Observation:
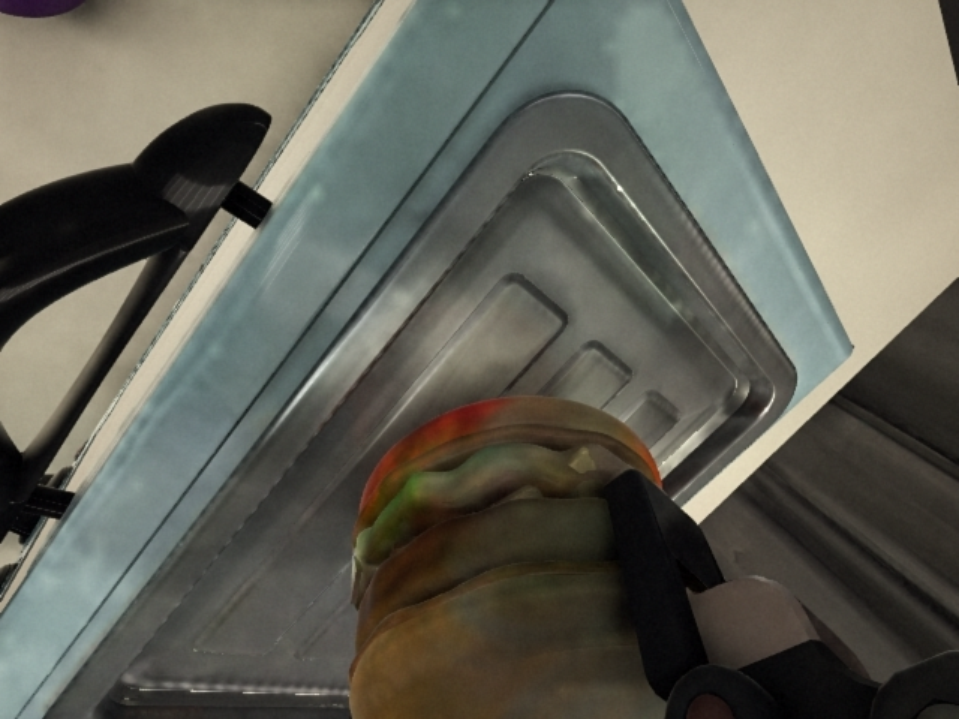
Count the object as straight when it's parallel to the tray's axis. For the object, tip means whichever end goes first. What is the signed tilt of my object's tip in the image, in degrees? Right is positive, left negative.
13°
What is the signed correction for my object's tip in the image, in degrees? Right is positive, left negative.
-13°
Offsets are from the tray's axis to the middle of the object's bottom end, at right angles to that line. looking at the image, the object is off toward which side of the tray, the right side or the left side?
the right side
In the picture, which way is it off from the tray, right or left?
right
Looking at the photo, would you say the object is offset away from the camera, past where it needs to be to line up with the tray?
No
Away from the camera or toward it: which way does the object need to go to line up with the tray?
away
